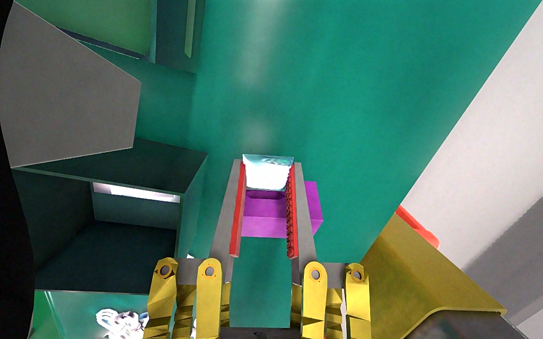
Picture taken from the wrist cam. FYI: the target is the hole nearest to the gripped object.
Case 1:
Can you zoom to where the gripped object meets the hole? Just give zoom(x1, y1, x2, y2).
zoom(210, 120, 310, 220)
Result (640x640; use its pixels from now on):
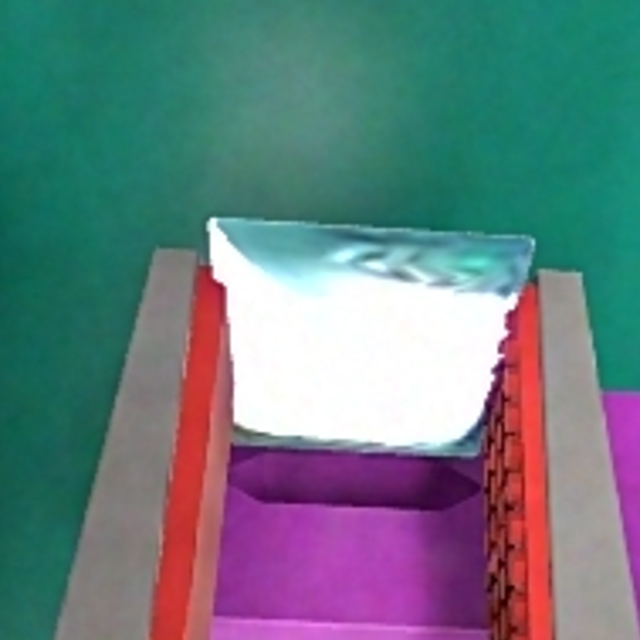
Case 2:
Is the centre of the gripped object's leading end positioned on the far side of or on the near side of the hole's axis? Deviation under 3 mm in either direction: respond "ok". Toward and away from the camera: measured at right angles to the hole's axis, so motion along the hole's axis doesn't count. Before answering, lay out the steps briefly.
Leading end at (354,448), hole at (352,481)
Gap along the axis ≈ 1.6 mm
Pushed straight in, it lands at (354,455)
Its miss has a component of 25.8 px to the far side
Scale that way ≈ 6.53 px/mm
Offset = 25.8 / 6.53 = 4.0 mm
Answer: far side
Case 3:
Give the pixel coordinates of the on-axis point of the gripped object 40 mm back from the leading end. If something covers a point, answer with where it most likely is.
(371,255)
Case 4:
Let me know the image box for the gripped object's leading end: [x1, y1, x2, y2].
[230, 438, 477, 459]
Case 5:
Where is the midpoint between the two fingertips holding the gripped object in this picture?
(363,338)
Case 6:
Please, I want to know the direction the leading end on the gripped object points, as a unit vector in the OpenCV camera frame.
[-0.07, 0.58, 0.81]
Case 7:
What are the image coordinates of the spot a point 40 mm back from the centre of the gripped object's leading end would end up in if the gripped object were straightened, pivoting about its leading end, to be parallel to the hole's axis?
(372,225)
